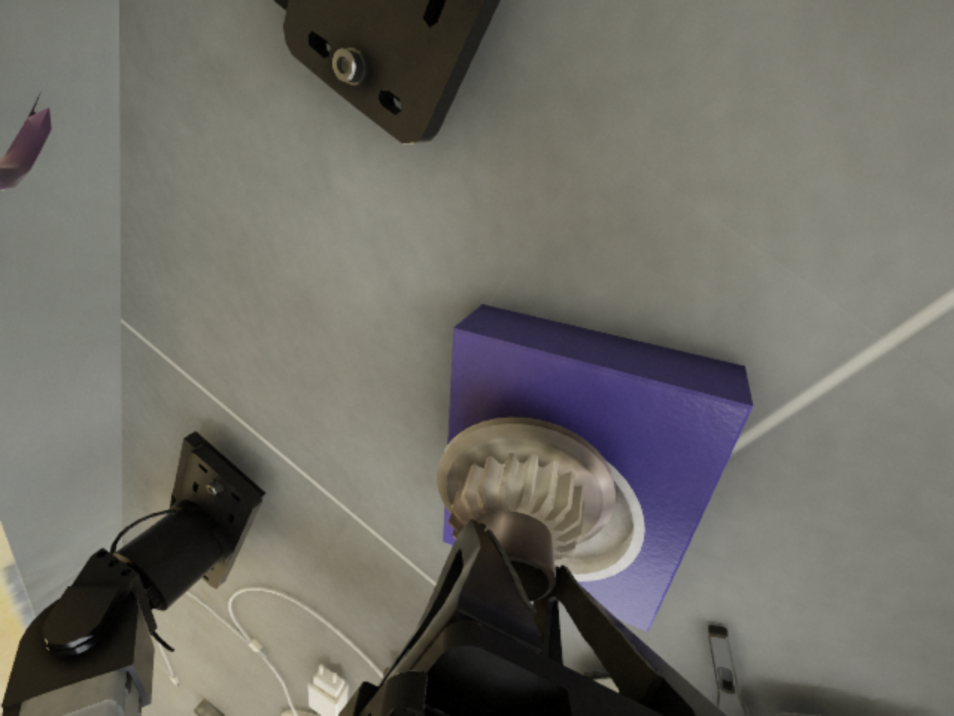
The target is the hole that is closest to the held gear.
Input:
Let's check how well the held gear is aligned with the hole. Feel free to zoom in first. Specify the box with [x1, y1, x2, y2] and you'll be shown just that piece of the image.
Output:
[350, 290, 730, 670]
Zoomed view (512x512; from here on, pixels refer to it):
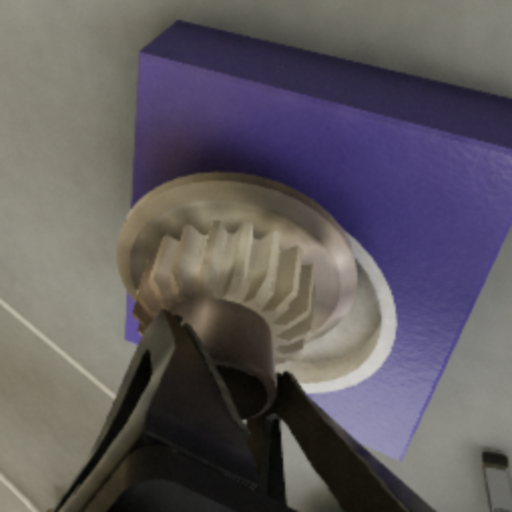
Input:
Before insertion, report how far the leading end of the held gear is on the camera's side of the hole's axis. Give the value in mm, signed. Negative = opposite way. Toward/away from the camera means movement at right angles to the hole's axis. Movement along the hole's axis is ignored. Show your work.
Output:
Leading end at (233, 262), hole at (267, 299)
Gap along the axis ≈ 13.2 mm
Pushed straight in, it lands at (245, 237)
Its miss has a component of 45.4 px toward the camera
Scale that way ≈ 2.0 px/mm
Offset = 45.4 / 2.0 = 22.7 mm
Final answer: +22.7
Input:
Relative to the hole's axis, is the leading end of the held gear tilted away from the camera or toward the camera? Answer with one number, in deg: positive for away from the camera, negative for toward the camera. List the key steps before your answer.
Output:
If it were straight, the held gear would be seen about 46° from end-on
It's seen about 49° from end-on
Its rear end leans 49 - 46 = 3° away from the camera, so its leading end points toward the camera
Final answer: -3
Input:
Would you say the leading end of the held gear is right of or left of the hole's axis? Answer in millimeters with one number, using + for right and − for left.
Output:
-15.5
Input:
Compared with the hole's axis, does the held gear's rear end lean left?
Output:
No
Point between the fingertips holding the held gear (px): (215, 356)
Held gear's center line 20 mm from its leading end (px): (227, 312)
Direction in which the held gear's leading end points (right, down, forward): [0.19, -0.54, 0.82]
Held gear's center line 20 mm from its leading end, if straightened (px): (212, 304)
